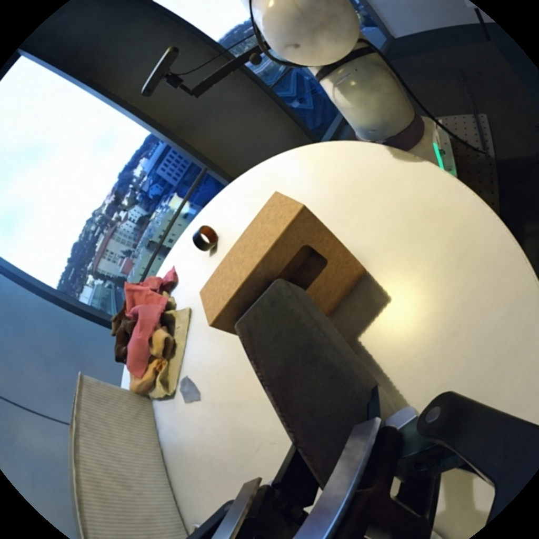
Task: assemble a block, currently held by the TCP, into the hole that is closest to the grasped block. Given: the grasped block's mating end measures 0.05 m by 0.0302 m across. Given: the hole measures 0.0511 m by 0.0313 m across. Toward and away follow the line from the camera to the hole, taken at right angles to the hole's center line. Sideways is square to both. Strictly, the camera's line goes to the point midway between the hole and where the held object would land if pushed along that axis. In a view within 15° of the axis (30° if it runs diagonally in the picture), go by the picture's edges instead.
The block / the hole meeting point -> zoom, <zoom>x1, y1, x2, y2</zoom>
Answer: <zoom>100, 150, 420, 470</zoom>
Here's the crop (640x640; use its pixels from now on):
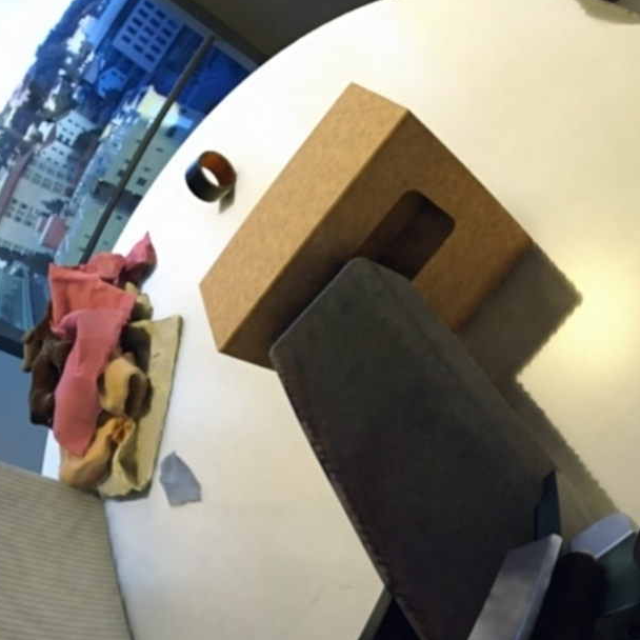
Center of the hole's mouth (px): (391, 259)
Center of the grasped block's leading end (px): (334, 312)
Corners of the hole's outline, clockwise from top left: (410, 181), (459, 223), (374, 325), (316, 298)
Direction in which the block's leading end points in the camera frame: [-0.42, -0.58, 0.70]
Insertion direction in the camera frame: [-0.39, -0.48, 0.78]
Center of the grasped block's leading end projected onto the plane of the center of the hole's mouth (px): (329, 305)
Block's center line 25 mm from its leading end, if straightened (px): (365, 360)
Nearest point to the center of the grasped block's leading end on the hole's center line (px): (397, 266)
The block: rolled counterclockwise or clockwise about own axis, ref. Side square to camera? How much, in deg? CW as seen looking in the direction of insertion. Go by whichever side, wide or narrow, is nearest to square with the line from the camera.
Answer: 27° counterclockwise
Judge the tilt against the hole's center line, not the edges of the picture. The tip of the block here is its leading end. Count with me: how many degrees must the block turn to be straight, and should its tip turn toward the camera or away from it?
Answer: 7 degrees, away from the camera.
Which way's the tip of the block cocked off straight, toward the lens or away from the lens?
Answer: Toward
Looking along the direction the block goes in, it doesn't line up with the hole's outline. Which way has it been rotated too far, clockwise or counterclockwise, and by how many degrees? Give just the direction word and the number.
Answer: counterclockwise 2
